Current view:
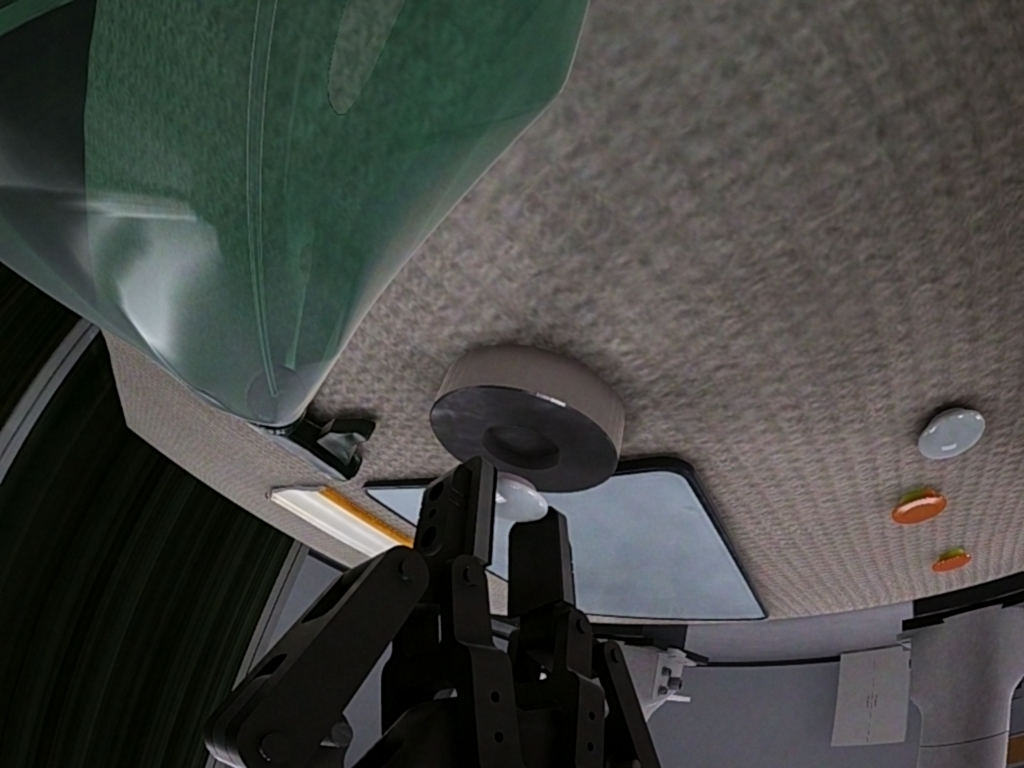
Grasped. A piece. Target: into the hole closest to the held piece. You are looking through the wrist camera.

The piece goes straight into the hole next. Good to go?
No. Move the piece 3 mm to the far side. Then slide it straight in.

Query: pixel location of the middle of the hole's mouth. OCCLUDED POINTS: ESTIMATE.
x=520, y=449

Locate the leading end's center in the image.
x=509, y=486

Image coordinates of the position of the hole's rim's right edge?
x=559, y=460

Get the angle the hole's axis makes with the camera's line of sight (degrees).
61

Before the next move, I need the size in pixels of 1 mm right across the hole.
2.7

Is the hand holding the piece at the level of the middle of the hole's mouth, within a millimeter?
No

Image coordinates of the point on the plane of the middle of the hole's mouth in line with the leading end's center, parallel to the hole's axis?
x=521, y=444
